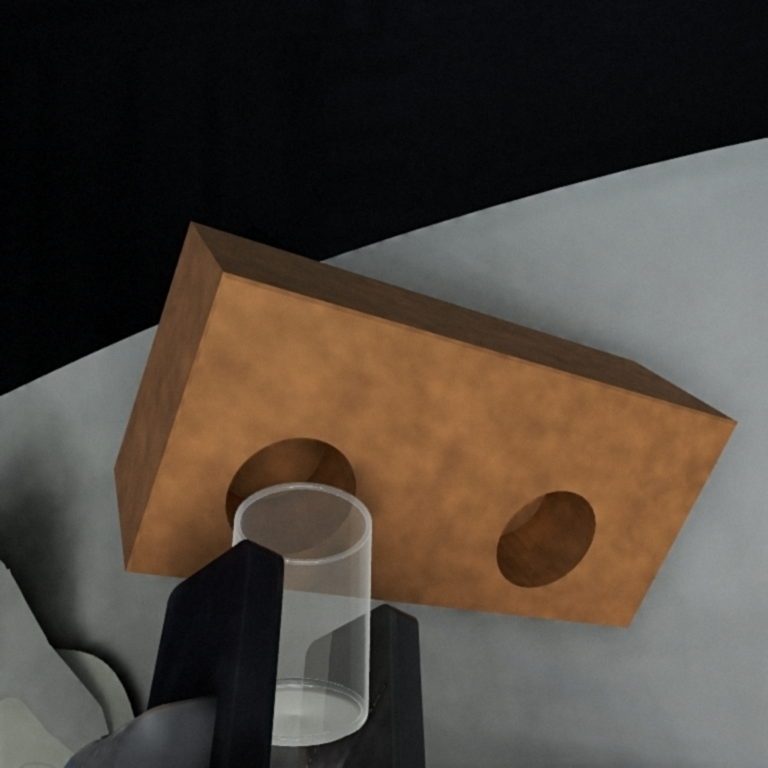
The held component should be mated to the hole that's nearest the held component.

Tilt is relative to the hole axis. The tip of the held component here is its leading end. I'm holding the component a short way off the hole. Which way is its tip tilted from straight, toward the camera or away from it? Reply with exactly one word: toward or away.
toward
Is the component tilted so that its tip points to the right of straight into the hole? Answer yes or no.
yes
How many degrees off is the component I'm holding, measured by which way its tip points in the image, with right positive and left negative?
23°
